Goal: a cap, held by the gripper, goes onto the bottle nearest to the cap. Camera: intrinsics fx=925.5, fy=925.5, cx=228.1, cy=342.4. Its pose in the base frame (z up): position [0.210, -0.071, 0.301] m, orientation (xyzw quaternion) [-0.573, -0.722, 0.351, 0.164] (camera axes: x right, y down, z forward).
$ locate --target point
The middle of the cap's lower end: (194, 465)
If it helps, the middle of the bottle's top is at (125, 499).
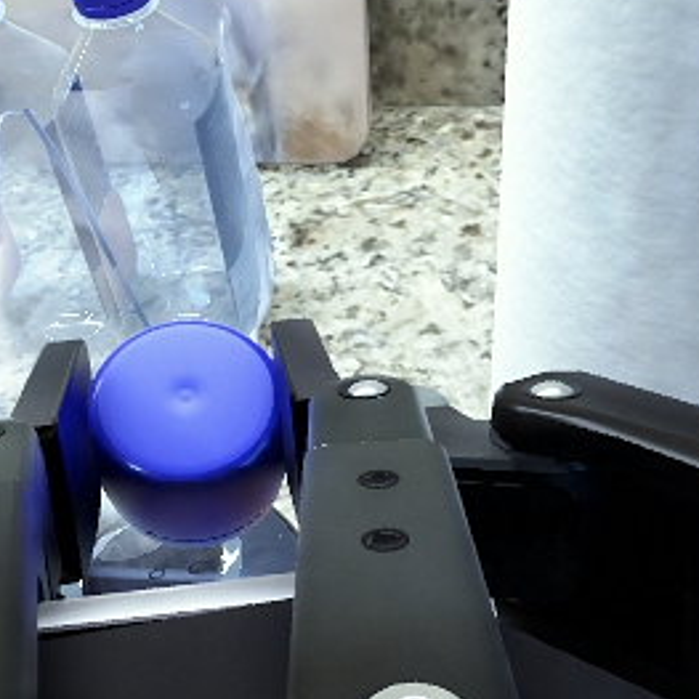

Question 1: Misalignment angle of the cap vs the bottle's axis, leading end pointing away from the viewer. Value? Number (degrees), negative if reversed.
12

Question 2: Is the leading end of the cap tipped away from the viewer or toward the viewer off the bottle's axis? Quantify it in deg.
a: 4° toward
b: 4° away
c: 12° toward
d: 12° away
d

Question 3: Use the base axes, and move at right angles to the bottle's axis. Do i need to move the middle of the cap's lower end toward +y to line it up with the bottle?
no

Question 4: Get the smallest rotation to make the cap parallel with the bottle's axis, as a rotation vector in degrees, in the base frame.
[10, -8, 0]

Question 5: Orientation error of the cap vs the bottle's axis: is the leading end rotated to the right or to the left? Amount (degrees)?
left, 4°

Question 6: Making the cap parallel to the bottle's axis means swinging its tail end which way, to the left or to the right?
left

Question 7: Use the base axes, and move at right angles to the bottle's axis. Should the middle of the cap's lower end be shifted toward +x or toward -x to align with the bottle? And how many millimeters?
+x, 5.2 mm

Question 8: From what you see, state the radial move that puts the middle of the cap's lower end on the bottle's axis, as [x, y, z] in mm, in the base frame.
[5.2, -11.7, 0.0]

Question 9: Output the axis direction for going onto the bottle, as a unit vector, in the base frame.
[0.00, 0.00, -1.00]
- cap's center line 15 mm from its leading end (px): (188, 419)
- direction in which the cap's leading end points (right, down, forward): [0.03, 0.57, 0.82]
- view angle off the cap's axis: 27°
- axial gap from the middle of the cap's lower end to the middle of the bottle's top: 5.3 mm
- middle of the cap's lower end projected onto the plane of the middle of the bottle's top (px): (201, 485)
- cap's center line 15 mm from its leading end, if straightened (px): (175, 405)
